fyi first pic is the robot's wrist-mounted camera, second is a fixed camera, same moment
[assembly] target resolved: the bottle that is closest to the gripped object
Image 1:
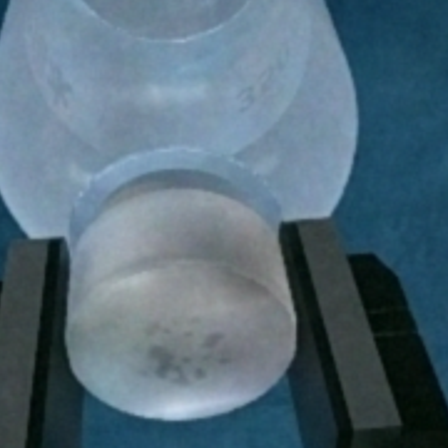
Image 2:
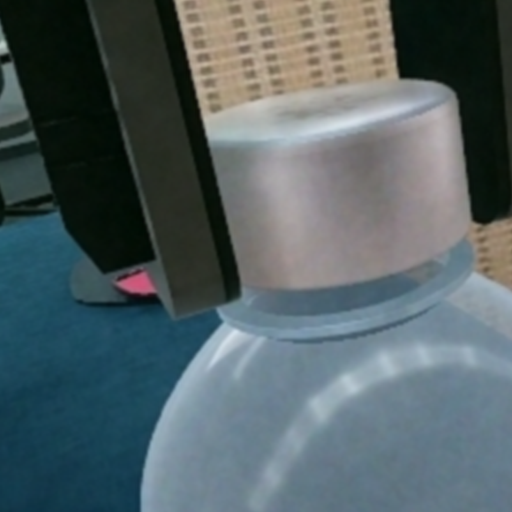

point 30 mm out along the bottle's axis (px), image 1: (185, 406)
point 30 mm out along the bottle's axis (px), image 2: (290, 7)
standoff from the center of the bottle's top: 5 mm
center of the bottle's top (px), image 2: (343, 268)
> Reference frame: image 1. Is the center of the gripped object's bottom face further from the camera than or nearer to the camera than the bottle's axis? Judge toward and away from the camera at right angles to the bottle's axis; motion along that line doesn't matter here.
further
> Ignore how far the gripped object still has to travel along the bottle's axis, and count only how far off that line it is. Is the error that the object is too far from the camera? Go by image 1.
Yes
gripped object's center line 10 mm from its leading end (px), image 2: (325, 152)
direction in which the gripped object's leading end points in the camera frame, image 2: [0.15, 0.92, 0.36]
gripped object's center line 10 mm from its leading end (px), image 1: (181, 325)
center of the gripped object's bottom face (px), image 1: (178, 274)
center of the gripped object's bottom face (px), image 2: (340, 237)
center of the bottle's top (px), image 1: (178, 242)
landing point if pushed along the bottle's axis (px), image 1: (177, 253)
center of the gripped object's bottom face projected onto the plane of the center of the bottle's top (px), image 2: (348, 273)
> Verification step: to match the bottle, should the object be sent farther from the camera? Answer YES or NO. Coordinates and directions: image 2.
YES
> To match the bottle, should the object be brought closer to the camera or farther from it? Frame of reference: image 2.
Farther
